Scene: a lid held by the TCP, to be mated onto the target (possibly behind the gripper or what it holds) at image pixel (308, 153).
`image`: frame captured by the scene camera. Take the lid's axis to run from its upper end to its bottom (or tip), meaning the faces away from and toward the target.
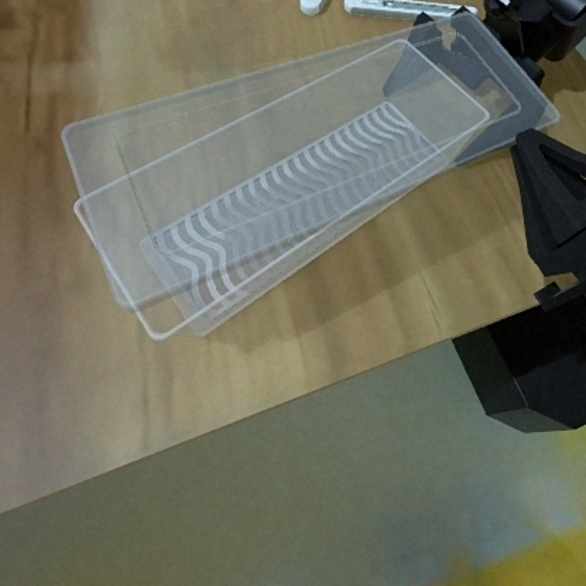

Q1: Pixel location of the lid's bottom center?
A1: (339, 130)
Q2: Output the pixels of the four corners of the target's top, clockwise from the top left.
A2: (68, 203), (402, 35), (494, 115), (154, 346)
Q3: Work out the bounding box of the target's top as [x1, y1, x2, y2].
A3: [68, 35, 494, 346]
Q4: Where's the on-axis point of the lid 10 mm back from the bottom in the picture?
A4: (341, 120)
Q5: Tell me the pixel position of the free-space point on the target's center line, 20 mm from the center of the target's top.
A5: (308, 136)
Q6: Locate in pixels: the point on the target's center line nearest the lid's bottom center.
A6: (307, 118)
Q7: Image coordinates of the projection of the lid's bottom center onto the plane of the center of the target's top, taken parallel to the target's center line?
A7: (336, 164)
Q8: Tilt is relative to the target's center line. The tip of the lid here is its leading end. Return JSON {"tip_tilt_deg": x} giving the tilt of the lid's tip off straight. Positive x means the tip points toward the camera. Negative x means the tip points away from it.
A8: {"tip_tilt_deg": -2}
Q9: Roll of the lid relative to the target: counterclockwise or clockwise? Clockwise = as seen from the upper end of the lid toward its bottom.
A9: Clockwise
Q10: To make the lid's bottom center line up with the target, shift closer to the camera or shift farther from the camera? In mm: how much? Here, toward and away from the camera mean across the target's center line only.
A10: Farther, 8.5 mm
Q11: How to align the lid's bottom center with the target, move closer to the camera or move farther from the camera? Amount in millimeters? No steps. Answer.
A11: Farther, 8.5 mm
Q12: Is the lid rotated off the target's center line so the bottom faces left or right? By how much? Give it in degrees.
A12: Left, 2 degrees
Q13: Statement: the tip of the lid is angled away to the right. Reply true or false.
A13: false
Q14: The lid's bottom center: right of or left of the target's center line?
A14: Right
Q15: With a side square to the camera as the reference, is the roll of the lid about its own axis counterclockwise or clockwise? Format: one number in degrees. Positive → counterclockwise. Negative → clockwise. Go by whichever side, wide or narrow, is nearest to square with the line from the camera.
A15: 35
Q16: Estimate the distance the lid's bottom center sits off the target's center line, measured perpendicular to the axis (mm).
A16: 21.9 mm
